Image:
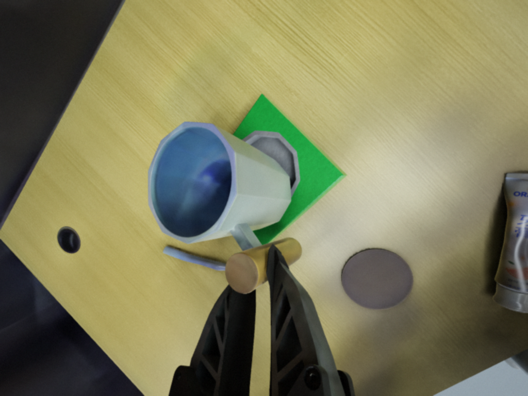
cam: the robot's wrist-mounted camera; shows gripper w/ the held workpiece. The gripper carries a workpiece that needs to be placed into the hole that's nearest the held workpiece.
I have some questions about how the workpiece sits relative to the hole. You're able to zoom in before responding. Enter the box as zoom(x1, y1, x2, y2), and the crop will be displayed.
zoom(140, 70, 360, 290)
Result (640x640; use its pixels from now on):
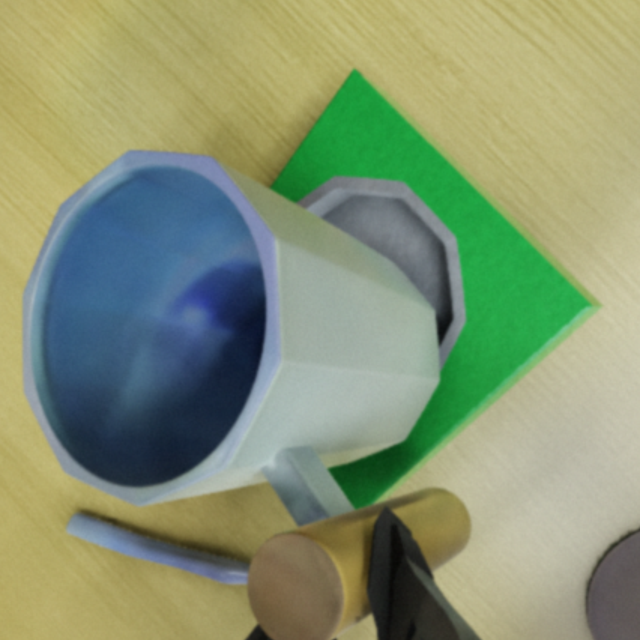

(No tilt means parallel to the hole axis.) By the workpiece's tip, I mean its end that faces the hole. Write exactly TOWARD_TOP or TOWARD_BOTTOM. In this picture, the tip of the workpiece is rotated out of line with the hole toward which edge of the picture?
TOWARD_BOTTOM

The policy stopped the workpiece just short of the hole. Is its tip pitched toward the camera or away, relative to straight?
Its tip is pitched away from the camera.

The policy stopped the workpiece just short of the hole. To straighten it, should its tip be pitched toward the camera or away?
Its tip should be pitched toward the camera.

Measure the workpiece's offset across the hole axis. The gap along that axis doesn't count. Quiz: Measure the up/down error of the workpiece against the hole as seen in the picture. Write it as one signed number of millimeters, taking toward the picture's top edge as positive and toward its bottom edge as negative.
-22.5 mm

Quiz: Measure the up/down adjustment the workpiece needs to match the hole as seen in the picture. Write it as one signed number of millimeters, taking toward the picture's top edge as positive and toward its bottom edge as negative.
+22.5 mm

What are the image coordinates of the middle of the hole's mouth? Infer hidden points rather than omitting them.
[350, 299]

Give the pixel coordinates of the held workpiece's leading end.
[343, 356]

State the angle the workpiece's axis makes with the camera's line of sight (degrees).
28°

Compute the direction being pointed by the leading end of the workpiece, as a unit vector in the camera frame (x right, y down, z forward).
[0.44, 0.05, 0.89]

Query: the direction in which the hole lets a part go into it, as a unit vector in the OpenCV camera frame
[0.48, -0.10, 0.87]

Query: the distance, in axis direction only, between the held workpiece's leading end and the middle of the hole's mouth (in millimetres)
8.7 mm

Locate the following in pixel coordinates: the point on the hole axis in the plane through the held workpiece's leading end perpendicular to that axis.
[339, 298]

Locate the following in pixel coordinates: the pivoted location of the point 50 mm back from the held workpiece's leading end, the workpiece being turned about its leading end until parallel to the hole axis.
[262, 369]

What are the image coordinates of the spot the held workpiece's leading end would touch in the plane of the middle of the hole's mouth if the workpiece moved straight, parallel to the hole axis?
[354, 355]
